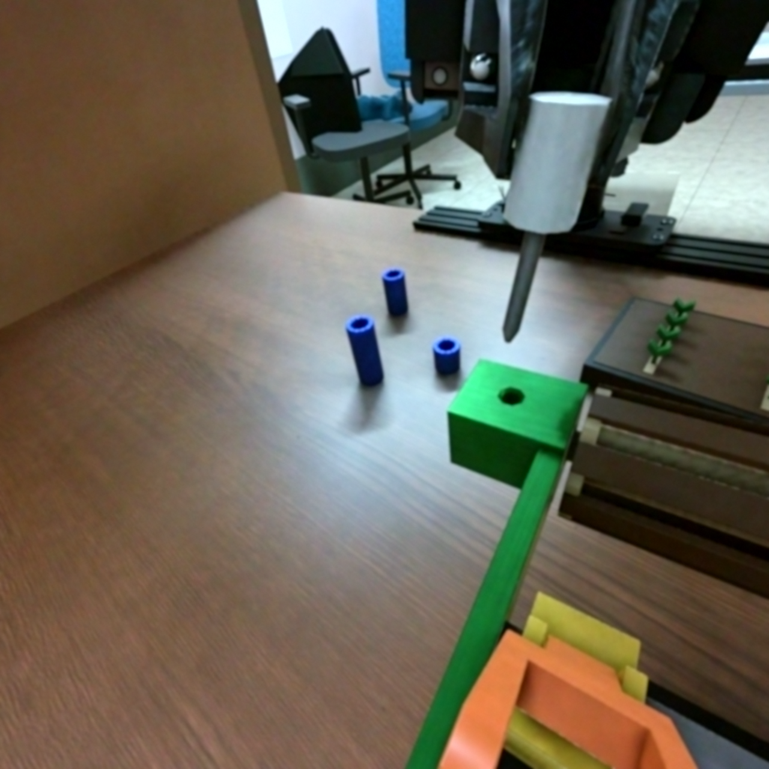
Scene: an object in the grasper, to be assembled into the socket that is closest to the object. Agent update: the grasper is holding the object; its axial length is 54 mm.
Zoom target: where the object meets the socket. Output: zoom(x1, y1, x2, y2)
zoom(370, 220, 630, 480)
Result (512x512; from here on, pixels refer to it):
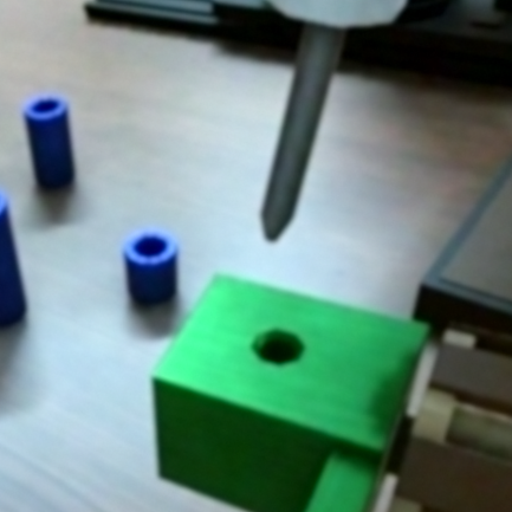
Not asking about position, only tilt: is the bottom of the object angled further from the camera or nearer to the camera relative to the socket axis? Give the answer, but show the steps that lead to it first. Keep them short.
If it were straight, the object would be seen about 52° from end-on
It's seen about 56° from end-on
Its top leans 56 - 52 = 4° further from the camera, so its bottom points nearer to the camera
So: Nearer
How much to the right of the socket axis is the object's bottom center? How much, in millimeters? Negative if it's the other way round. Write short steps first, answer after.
Bottom at (270, 240), socket at (277, 347)
Gap along the axis ≈ 26.2 mm
Pushed straight in, it lands at (261, 372)
Its miss has a component of 14.3 px to the left
Scale that way ≈ 6.54 px/mm
Offset = 14.3 / 6.54 = 2.2 mm
So: -2.2
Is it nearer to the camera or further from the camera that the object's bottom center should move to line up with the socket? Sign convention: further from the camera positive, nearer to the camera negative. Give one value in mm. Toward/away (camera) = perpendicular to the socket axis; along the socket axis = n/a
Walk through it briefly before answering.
Bottom at (270, 240), socket at (277, 347)
Gap along the axis ≈ 26.2 mm
Pushed straight in, it lands at (261, 372)
Its miss has a component of 26.4 px nearer to the camera
Scale that way ≈ 4.51 px/mm
Offset = 26.4 / 4.51 = 5.9 mm
So: 5.9
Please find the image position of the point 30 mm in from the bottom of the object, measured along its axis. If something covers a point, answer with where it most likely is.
(327, 20)
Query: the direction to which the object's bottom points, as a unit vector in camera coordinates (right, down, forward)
[-0.01, 0.75, 0.66]
